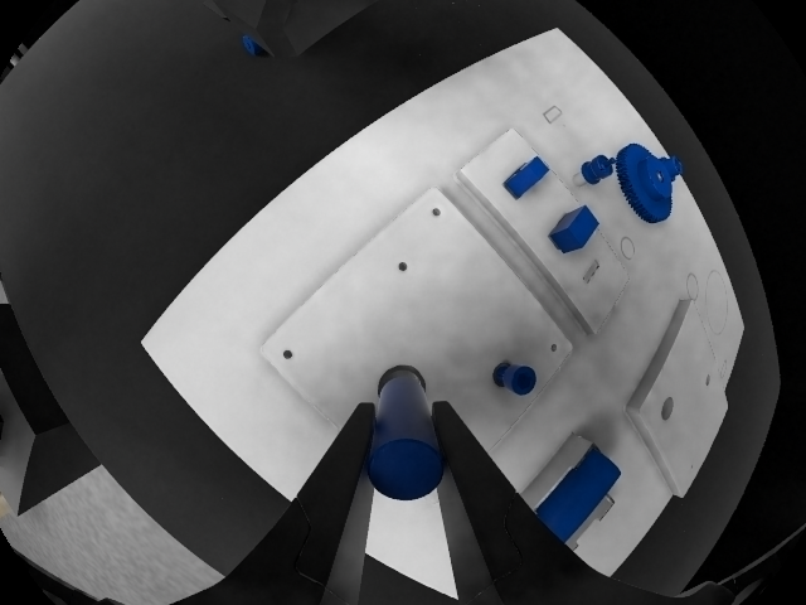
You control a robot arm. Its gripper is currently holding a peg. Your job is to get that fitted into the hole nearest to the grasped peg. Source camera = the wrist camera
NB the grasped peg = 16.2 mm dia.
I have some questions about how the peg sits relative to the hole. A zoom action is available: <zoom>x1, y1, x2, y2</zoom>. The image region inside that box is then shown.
<zoom>310, 320, 510, 520</zoom>
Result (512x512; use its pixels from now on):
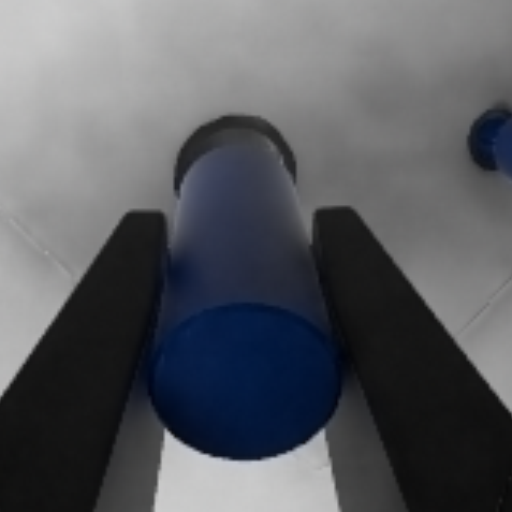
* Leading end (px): [237, 199]
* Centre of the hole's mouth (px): [235, 177]
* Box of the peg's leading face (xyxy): [179, 143, 296, 252]
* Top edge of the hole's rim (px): [235, 127]
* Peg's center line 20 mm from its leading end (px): [240, 255]
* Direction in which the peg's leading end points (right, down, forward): [-0.01, -0.04, 1.00]
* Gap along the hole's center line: 24.7 mm
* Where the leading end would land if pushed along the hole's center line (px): [210, 165]
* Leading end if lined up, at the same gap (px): [267, 213]
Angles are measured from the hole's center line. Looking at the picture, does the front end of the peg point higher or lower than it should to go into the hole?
higher
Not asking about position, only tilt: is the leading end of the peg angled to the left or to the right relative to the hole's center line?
Right
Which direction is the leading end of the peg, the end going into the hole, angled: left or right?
right
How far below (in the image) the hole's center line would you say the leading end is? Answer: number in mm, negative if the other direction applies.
-2.2
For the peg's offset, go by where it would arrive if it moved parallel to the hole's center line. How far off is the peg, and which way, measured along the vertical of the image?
2.2 mm toward the top
